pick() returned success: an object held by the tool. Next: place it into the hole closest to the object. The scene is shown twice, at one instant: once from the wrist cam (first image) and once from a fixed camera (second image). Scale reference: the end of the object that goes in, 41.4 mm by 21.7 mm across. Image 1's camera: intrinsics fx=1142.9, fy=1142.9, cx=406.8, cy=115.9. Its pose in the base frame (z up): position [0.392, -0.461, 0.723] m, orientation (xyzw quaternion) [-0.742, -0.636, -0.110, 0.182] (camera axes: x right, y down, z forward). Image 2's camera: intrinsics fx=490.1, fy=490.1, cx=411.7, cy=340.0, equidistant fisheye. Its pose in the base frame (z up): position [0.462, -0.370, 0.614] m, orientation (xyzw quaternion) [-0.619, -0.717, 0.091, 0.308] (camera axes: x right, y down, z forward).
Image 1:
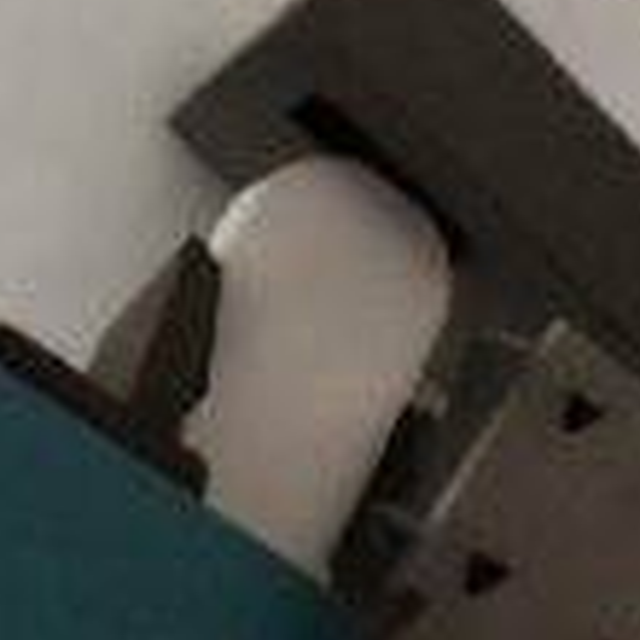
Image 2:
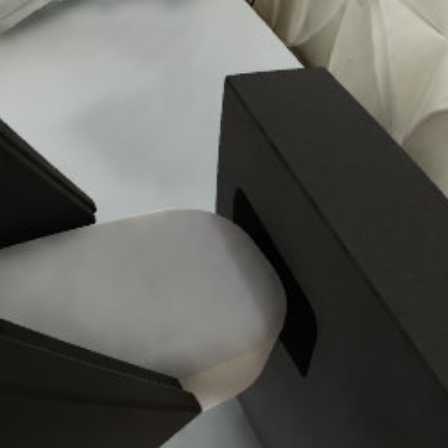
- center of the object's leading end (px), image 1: (375, 196)
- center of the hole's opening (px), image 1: (385, 186)
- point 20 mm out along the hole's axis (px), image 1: (317, 265)
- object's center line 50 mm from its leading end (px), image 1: (244, 430)
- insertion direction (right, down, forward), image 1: [0.62, -0.69, 0.37]
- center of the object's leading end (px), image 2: (256, 280)
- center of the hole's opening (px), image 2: (267, 279)
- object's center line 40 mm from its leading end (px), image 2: (94, 333)
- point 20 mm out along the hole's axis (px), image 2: (187, 305)
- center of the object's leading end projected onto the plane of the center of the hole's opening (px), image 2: (266, 277)
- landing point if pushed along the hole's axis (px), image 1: (385, 185)
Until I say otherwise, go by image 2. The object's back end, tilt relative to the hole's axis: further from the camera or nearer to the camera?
nearer
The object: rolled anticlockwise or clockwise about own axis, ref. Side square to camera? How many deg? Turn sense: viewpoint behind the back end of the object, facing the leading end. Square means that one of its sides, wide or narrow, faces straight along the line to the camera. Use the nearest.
anticlockwise, 35 degrees
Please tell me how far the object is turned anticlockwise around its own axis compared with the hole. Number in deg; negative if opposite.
-2
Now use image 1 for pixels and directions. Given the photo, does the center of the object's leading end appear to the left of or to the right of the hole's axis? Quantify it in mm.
0 mm
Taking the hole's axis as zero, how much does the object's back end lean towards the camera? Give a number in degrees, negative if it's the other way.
11
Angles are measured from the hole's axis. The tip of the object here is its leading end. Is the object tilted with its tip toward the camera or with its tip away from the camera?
It's tilted 11° with its tip away from the camera.
